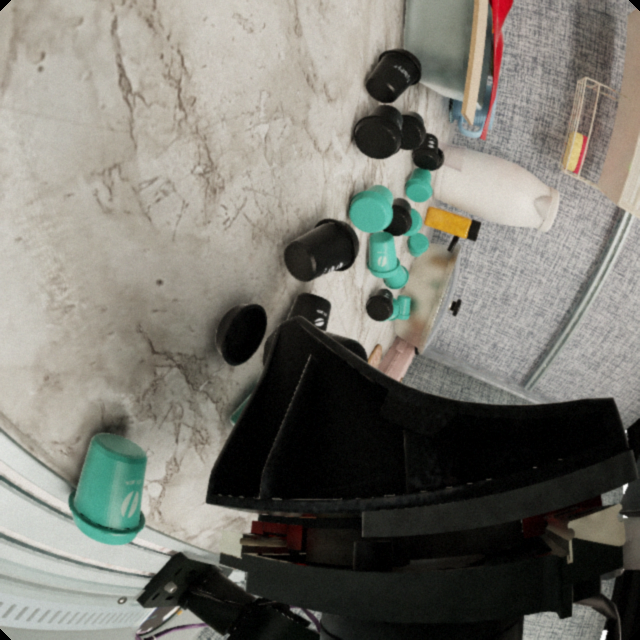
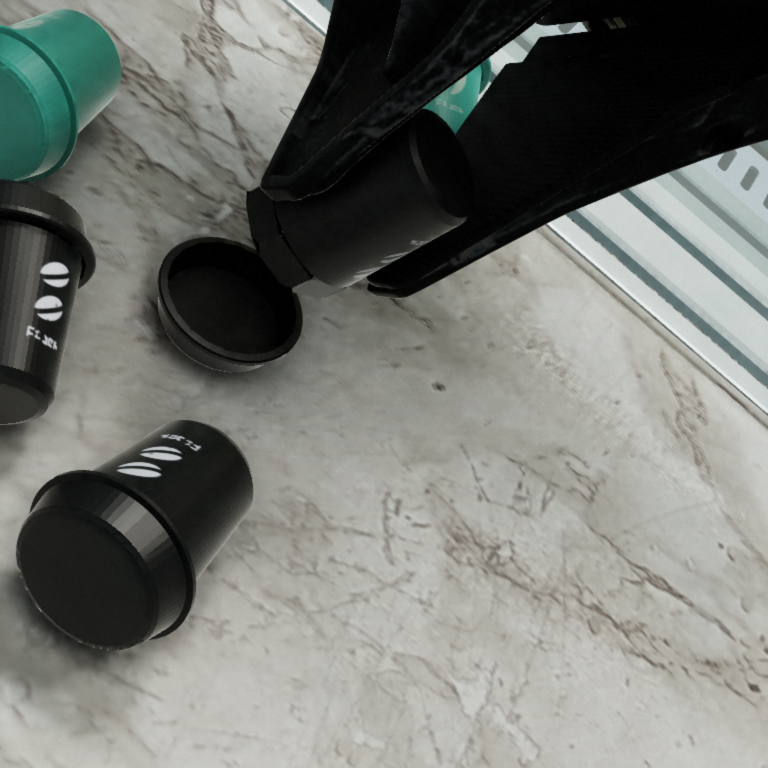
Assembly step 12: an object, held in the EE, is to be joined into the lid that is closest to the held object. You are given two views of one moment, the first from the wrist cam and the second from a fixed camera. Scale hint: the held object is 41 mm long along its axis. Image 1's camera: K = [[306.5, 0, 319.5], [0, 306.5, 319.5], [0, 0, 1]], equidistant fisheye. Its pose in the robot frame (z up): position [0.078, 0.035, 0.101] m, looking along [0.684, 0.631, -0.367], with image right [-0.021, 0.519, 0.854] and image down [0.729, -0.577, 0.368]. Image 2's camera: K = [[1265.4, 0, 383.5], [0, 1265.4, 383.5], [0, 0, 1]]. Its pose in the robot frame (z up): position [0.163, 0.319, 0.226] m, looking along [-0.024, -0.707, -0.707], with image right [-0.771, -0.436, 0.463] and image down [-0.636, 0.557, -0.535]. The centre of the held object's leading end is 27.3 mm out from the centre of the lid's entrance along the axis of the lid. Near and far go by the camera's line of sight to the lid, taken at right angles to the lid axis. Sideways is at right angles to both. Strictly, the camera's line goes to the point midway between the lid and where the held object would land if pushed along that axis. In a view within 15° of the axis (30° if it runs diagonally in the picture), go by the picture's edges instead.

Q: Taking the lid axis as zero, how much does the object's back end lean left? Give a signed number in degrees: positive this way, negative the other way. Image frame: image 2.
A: -25
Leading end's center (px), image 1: (287, 353)
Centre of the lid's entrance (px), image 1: (246, 336)
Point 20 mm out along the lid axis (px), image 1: (276, 351)
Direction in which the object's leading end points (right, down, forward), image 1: [-0.71, -0.10, 0.70]
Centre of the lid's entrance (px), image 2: (233, 296)
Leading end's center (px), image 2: (292, 233)
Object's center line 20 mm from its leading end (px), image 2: (363, 200)
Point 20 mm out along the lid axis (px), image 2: (267, 244)
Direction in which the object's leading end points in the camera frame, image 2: [-0.79, 0.29, 0.54]
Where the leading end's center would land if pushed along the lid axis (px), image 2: (244, 305)
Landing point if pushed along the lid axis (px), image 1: (245, 332)

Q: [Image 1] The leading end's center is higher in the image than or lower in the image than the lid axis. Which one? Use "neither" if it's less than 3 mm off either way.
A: neither

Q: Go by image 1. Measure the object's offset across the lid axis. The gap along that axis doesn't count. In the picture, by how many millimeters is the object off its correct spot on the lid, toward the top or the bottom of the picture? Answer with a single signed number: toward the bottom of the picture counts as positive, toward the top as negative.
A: -1.7 mm

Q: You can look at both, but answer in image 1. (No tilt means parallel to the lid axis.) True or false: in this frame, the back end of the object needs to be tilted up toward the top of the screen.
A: False

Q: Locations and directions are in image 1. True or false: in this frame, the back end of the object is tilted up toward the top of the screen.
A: True
